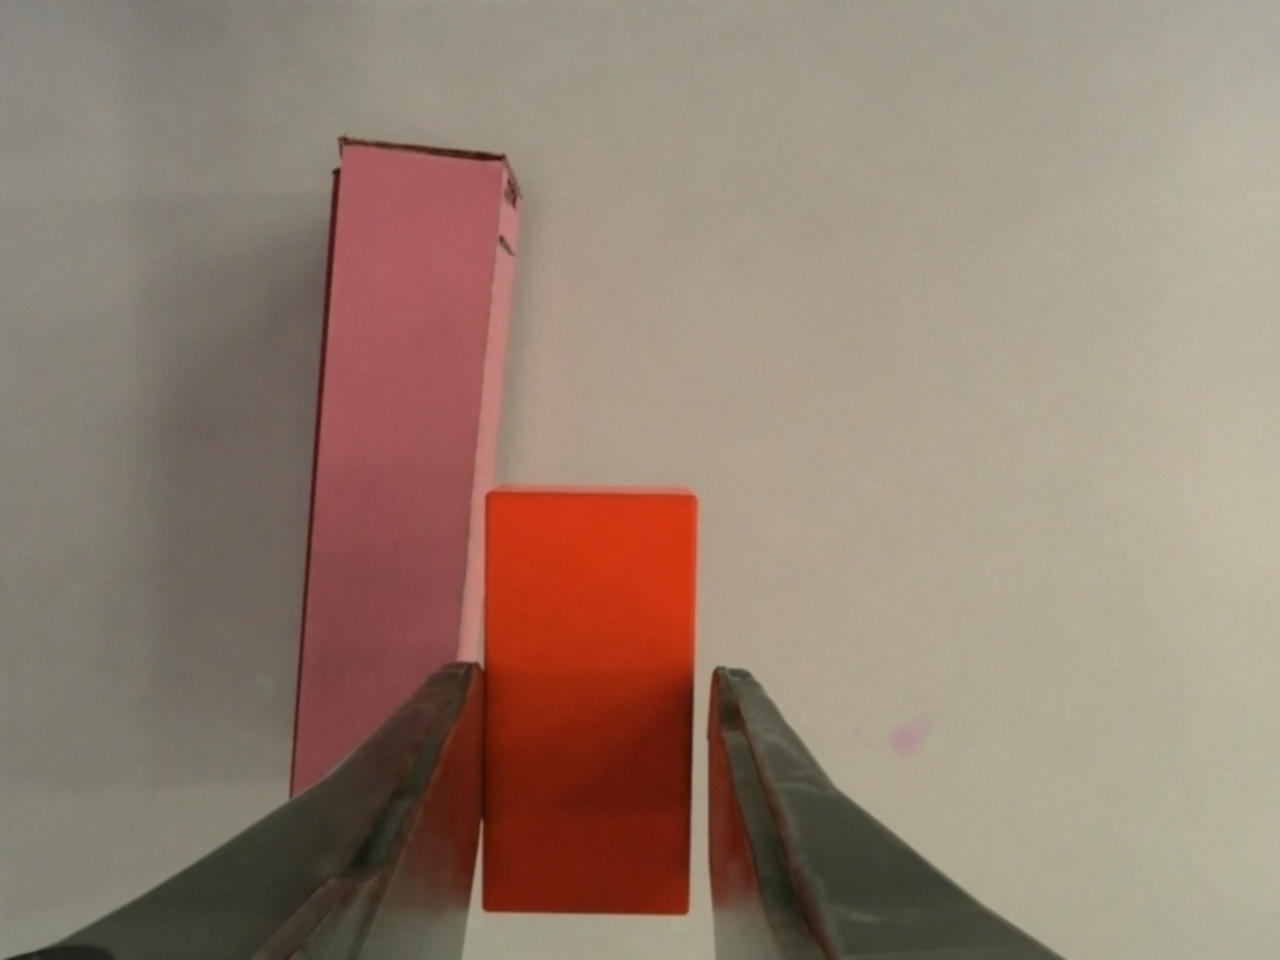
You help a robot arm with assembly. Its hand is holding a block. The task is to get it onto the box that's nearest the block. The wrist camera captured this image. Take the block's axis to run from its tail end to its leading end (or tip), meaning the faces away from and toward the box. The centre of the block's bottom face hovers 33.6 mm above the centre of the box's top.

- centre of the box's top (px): (385, 554)
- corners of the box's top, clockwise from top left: (334, 136), (506, 155), (431, 939), (274, 922)
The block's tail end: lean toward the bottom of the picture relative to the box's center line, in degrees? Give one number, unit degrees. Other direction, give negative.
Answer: -3
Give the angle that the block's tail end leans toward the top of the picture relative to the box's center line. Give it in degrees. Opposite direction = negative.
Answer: 3
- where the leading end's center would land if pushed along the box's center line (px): (603, 616)
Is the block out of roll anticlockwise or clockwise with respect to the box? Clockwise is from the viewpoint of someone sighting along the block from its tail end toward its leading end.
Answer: anticlockwise
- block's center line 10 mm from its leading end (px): (589, 700)
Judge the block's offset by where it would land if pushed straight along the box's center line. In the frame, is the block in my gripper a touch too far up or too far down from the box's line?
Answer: down
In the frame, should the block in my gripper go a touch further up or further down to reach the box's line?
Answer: up
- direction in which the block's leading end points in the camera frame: [0.00, -0.07, 1.00]
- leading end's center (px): (592, 680)
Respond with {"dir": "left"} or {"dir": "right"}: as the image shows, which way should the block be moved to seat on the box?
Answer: {"dir": "left"}
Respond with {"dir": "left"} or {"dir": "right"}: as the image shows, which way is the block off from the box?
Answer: {"dir": "right"}
